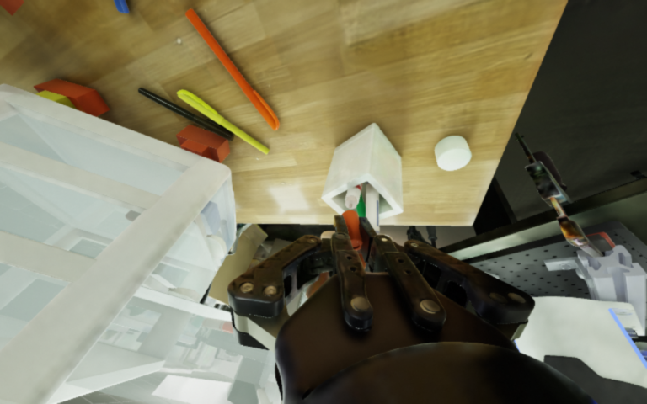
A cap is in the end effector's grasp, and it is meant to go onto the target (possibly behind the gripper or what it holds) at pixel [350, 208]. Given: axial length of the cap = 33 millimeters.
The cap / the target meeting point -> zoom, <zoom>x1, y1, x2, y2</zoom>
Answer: <zoom>310, 170, 410, 270</zoom>
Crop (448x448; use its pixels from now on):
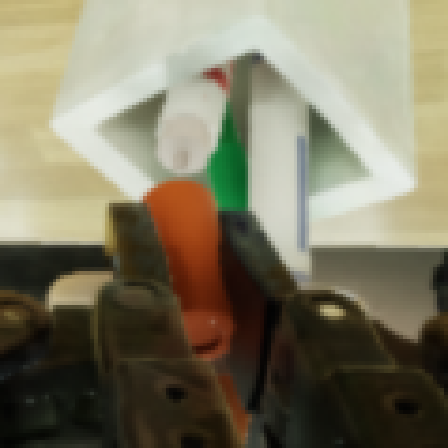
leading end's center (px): (176,208)
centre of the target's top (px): (178,171)
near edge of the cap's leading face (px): (180,178)
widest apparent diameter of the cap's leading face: 79 px
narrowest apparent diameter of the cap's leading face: 58 px
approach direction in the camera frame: [0.22, -0.75, 0.62]
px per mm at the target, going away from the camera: 2.8
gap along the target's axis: 0.0168 m
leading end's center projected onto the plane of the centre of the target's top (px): (187,145)
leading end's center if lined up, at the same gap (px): (168,233)
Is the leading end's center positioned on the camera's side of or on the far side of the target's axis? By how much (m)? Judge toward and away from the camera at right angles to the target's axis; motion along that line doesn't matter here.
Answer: camera's side, 0.0093 m
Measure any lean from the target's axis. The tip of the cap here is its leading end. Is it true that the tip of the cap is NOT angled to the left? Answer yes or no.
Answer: no
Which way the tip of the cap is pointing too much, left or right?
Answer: It points too much to the left.
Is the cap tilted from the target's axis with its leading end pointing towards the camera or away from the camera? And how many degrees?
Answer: away, 13°
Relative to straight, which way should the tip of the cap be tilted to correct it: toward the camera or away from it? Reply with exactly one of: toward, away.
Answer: toward
